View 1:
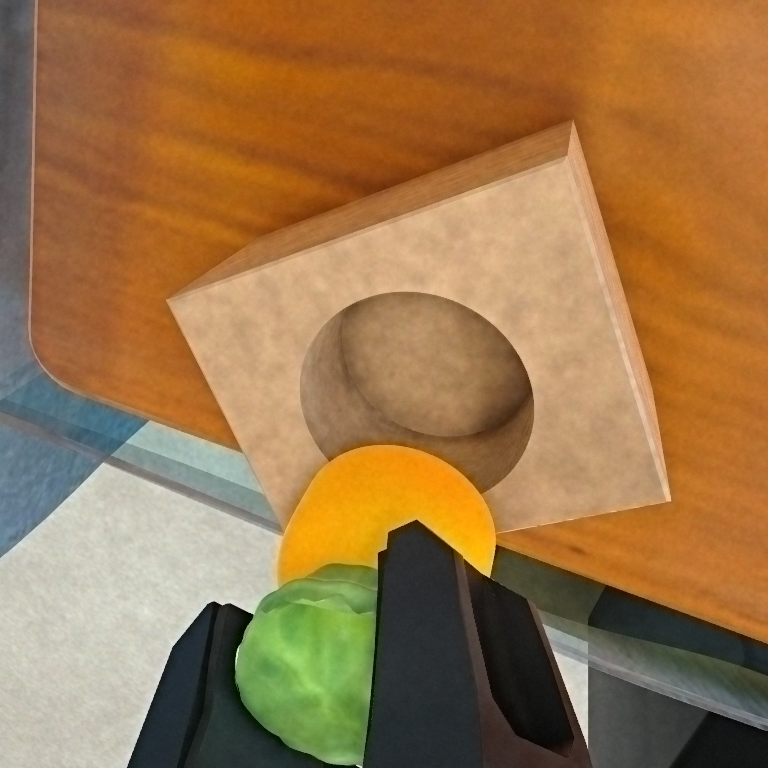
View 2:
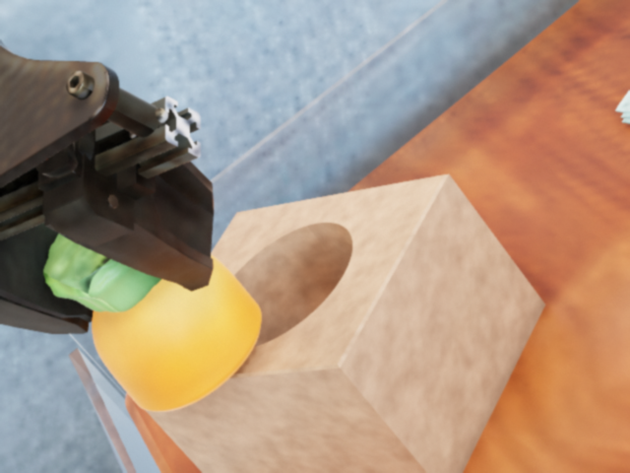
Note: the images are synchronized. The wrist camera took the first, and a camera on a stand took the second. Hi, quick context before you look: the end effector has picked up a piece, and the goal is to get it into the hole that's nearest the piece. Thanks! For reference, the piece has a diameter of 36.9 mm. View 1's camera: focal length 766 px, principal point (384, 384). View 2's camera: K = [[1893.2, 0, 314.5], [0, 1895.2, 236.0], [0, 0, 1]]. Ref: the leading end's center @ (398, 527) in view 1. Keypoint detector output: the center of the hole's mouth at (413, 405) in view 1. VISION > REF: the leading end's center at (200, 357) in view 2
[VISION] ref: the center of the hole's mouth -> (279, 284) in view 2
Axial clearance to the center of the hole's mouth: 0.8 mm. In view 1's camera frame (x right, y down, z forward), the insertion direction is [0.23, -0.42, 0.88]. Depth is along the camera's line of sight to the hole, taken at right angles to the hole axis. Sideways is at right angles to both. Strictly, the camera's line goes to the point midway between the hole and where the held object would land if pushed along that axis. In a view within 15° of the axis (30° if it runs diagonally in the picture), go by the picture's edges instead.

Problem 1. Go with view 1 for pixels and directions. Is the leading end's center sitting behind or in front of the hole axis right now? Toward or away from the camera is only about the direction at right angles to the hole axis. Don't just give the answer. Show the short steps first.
View 1: leading end at (398, 527), hole at (413, 405)
View 2: leading end at (200, 357), hole at (279, 284)
Let g be the gap along the axis, d the offset away from view 1's camera, and s the offset to the right in view 1
s ≈ 5.8 mm
In view 1 it looks 22.1 mm out along the axis: 0.49 g + 0.87 d - 0.04 s = 22.1
In view 2 it looks -1.3 mm out along the axis: 0.89 g + 0.03 d - 0.46 s = -1.3
Solving: g = 0.7 mm, d = 25.3 mm
So: Behind

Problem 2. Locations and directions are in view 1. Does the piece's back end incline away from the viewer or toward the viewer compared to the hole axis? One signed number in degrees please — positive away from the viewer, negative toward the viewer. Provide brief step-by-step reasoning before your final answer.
If it were straight, the piece would be seen about 38° from end-on
It's seen about 37° from end-on
Its back end leans 38 - 37 = 1° toward the viewer, so its leading end points away from the viewer
So: -1
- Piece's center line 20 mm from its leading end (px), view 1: (372, 595)
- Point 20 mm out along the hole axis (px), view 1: (386, 464)
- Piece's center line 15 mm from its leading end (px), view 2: (164, 313)
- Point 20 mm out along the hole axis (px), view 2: (231, 226)
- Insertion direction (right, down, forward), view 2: [0.56, 0.69, 0.46]
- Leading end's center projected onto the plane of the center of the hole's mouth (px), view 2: (202, 360)
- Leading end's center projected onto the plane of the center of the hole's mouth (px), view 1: (399, 524)

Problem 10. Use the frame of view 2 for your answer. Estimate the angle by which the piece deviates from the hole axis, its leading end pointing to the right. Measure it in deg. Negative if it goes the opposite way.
-1

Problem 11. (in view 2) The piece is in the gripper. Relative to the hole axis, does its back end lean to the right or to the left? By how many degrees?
1° right
